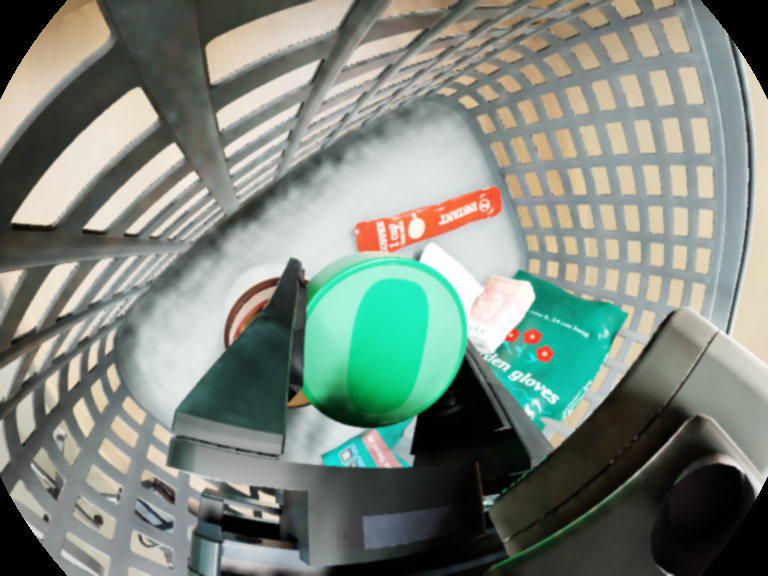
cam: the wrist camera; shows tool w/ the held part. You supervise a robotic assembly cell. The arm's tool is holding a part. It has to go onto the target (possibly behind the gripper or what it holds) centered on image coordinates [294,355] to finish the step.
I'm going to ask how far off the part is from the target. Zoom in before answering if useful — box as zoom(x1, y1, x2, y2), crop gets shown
zoom(170, 140, 550, 520)
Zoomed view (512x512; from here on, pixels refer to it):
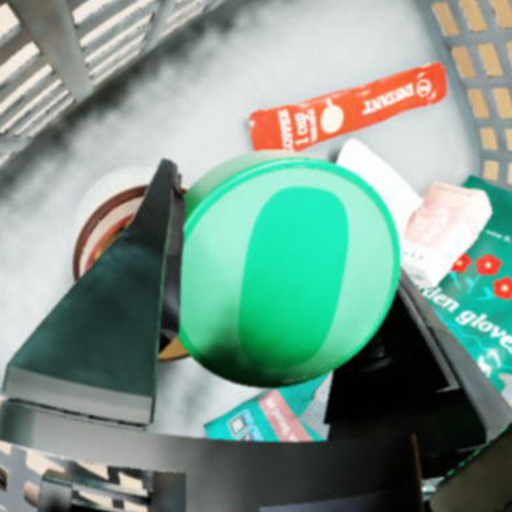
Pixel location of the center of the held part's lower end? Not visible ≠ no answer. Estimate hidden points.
(271, 260)
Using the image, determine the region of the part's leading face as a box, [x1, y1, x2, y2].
[160, 150, 367, 353]
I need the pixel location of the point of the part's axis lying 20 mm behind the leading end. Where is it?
(294, 285)
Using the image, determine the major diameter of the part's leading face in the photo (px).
215 px
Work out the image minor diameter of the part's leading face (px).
195 px
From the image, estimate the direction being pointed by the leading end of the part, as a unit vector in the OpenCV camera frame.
[-0.33, -0.19, 0.92]
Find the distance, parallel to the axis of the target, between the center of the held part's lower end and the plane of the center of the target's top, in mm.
22 mm
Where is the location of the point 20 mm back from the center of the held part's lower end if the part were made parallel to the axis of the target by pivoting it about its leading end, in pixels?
(305, 284)
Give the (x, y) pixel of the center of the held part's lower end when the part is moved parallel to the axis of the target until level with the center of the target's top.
(244, 239)
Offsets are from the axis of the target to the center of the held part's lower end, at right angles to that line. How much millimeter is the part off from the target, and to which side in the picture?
29 mm to the right
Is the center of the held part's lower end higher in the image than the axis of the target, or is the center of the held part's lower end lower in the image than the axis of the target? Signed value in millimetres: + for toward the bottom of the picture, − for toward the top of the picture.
-14
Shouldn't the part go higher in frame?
No
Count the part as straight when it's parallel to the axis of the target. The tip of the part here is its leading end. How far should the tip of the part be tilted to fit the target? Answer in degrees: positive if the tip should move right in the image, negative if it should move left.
-9°
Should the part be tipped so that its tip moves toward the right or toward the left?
Its tip should move toward the left.
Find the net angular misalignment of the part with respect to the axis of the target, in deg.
9°
